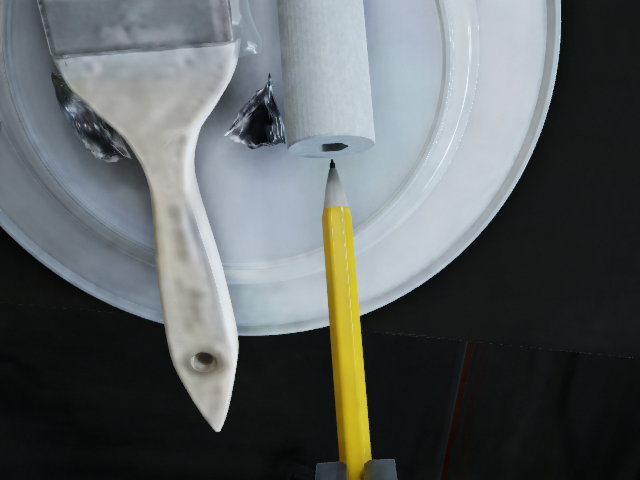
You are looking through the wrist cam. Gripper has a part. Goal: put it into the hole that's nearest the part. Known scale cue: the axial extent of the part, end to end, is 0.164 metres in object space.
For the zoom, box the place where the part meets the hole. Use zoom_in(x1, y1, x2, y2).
zoom_in(250, 130, 390, 270)
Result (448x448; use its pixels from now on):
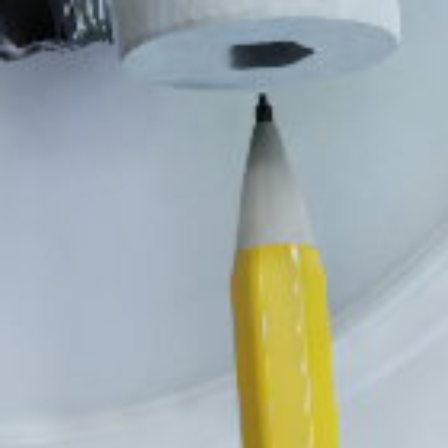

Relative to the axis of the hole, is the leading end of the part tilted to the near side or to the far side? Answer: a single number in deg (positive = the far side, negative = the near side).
5

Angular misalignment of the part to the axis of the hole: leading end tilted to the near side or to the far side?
Far side

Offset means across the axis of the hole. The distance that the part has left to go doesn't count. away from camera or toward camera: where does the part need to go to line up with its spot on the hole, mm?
toward camera, 9.5 mm
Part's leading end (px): (262, 94)
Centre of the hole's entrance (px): (260, 55)
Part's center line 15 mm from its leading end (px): (276, 274)
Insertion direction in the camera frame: [-0.07, -0.99, 0.13]
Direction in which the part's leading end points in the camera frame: [-0.07, -0.97, 0.23]
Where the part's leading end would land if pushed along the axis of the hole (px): (261, 85)
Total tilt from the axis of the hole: 5°
